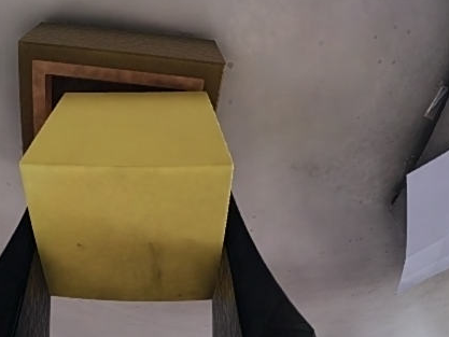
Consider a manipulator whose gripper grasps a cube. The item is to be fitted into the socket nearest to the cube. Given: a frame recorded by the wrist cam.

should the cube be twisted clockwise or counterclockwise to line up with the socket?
clockwise
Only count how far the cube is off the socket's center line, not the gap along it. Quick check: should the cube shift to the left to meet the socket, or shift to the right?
It should shift to the left.
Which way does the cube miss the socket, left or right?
right
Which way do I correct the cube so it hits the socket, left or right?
left
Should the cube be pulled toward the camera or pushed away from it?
pulled
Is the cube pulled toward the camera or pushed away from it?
pushed
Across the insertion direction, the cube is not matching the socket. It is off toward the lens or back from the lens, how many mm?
Back from the lens, 1.7 mm.
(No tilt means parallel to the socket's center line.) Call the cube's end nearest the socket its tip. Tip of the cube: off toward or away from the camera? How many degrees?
Away, 5°
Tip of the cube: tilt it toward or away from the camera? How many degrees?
Toward, 5°
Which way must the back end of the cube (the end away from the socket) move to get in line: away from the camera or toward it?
Away from the camera
